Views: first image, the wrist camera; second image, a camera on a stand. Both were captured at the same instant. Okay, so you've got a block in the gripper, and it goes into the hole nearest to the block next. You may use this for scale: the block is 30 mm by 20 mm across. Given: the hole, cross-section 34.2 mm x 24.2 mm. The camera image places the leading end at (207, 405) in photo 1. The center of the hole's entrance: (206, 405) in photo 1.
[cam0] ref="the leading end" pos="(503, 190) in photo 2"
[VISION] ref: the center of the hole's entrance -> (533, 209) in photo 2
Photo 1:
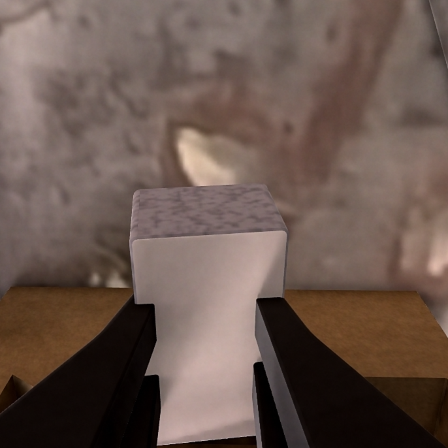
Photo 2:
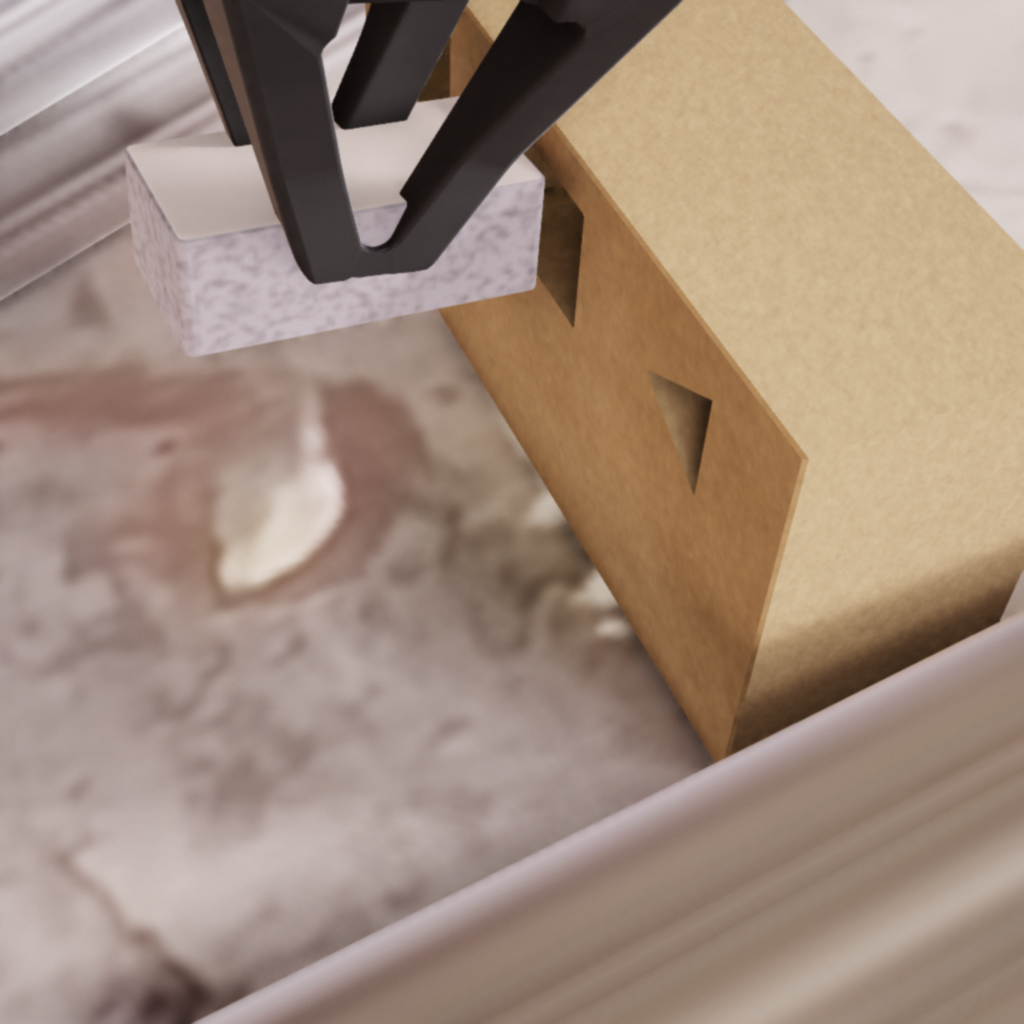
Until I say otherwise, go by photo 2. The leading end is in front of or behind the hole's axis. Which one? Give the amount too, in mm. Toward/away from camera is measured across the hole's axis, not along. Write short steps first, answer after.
Photo 2: leading end at (503, 190), hole at (533, 209)
Photo 1: leading end at (207, 405), hole at (206, 405)
Let g be the gap along the axis, d the offset away from photo 2's camera, and s the offset downward in photo 2
s ≈ -4.3 mm
In photo 2 it looks 4.0 mm out along the axis: 0.94 g + 0.35 d = 4.0
In photo 1 it looks 0.2 mm across the axis (right is positive): 0.77 d - 0.63 s = 0.2
Solving: g = 5.5 mm, d = -3.3 mm
Answer: in front, 3.3 mm
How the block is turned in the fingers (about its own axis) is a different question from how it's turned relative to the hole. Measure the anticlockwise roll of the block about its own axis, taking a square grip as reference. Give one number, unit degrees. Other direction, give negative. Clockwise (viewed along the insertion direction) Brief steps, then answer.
Across its leading end, its midline runs from (499, 243) to (507, 134)
Square in the fingers, that would run from (496, 239) to (510, 138)
So it's rolled about 6° anticlockwise
Answer: +6
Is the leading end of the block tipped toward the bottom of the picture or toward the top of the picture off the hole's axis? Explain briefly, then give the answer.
Leading end at (503, 190)
50 mm back along its center line: (204, 242)
If it were straight, that would be at (207, 269)
The difference has a component of 26.4 px toward the top of the picture
At about 6.68 px/mm, that's 26.4 / 6.68 = 4.0 mm
Its tail end leans asin(4.0 / 50) = 5° that way, so its leading end points toward the bottom of the picture
Answer: down
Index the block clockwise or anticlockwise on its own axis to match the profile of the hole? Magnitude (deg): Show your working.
Across its leading end, its midline runs from (499, 243) to (507, 134)
Matched to the hole, that would run from (496, 238) to (511, 139)
So it's rolled about 8° anticlockwise
Answer: clockwise, 8°
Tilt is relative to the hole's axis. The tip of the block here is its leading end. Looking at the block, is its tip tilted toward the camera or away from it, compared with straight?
away
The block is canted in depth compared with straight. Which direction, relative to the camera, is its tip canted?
Away from the camera
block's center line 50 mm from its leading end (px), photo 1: (205, 240)
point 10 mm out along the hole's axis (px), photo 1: (206, 376)
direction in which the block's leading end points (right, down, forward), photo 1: [0.00, 0.90, 0.44]
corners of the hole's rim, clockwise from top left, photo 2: (493, 90), (584, 215), (573, 328), (489, 204)
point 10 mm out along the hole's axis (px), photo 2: (478, 224)
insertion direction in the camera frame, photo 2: [0.91, -0.30, 0.29]
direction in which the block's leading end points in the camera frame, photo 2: [0.90, -0.23, 0.36]
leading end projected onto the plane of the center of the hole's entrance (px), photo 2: (533, 182)
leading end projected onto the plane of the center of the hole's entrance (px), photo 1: (207, 421)
